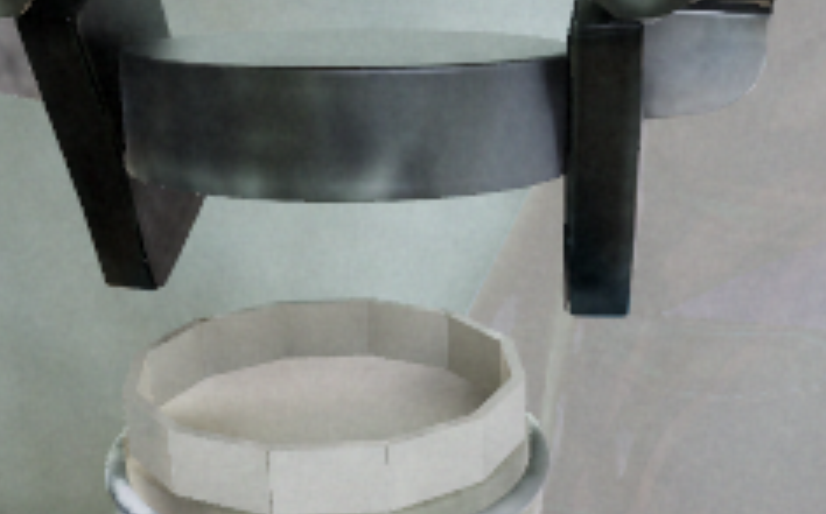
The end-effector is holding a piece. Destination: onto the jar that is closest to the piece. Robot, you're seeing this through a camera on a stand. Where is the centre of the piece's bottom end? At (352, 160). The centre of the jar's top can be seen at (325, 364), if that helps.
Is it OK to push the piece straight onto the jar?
Not yet. Tilt the piece's top 4° toward the viewer, pivoting on its bottom. Move the piece 0.39 cm to the left and 1.37 cm toward the viewer. Then guide it straight on.
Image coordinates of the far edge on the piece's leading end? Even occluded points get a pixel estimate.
(349, 128)
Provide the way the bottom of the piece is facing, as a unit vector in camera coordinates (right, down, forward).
[0.00, 0.92, 0.39]
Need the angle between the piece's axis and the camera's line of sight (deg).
81°
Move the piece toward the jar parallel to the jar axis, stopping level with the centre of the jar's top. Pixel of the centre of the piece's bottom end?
(358, 319)
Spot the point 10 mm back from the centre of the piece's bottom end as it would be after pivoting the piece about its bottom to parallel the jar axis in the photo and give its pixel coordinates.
(349, 68)
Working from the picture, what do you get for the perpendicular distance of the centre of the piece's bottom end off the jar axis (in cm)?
1.42 cm
